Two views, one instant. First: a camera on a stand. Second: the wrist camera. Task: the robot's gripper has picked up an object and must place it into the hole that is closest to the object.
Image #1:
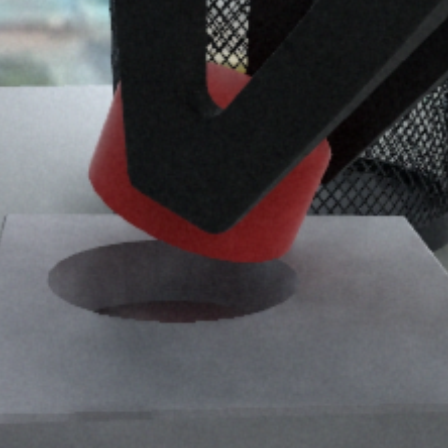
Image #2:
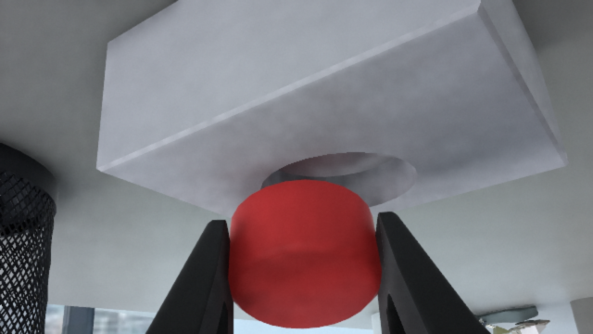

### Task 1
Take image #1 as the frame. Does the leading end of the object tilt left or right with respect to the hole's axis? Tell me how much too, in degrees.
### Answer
left, 18.3°
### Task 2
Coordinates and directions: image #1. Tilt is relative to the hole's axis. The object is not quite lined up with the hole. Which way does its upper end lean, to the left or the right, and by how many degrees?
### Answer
To the right, 18.3°
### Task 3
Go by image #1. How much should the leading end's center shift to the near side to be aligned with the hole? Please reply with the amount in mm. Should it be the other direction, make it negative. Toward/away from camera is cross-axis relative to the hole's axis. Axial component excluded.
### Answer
8.6
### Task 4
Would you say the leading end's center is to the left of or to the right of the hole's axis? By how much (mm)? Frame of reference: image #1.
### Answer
right, 2.3 mm
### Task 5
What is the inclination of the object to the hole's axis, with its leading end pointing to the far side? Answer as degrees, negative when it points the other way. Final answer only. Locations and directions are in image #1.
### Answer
9.9
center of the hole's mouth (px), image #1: (175, 277)
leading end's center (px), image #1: (193, 202)
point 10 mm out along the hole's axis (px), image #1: (176, 205)
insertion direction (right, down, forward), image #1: [-0.06, 0.96, 0.26]
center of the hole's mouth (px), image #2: (338, 186)
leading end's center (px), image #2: (301, 228)
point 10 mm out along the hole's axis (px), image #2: (343, 231)
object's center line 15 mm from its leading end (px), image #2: (305, 290)
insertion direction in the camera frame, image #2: [-0.07, -0.91, 0.41]
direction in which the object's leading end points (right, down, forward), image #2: [-0.04, -0.71, 0.71]
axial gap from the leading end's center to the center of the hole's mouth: 8.2 mm
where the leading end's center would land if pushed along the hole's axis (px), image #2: (299, 193)
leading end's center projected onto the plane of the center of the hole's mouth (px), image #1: (192, 257)
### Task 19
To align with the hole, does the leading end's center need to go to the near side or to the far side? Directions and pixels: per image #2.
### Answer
near side
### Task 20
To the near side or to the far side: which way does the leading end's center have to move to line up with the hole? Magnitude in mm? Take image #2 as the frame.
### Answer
near side, 1.8 mm
